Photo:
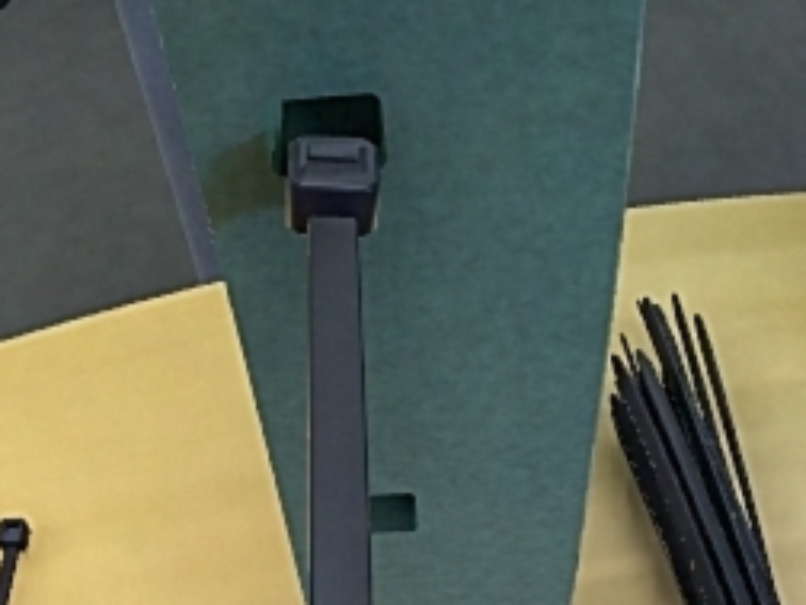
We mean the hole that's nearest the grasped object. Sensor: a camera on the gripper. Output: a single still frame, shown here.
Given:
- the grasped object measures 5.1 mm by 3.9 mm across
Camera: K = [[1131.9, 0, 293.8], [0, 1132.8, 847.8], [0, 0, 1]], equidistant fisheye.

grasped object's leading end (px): (331, 158)
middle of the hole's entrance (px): (325, 135)
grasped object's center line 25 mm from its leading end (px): (340, 486)
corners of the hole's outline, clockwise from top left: (259, 103), (380, 92), (387, 168), (273, 177)
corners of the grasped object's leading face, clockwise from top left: (289, 132), (377, 135), (372, 185), (287, 182)
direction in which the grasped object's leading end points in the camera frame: [0.00, -0.95, 0.31]
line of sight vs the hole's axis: 35°
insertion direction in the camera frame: [0.01, -0.95, 0.32]
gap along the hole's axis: 2.5 mm
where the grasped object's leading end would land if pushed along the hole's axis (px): (331, 135)
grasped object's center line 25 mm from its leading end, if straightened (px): (334, 481)
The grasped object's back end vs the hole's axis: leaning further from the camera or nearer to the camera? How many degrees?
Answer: further, 1°
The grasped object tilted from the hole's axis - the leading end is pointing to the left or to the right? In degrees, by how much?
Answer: left, 1°
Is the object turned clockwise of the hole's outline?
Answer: Yes.
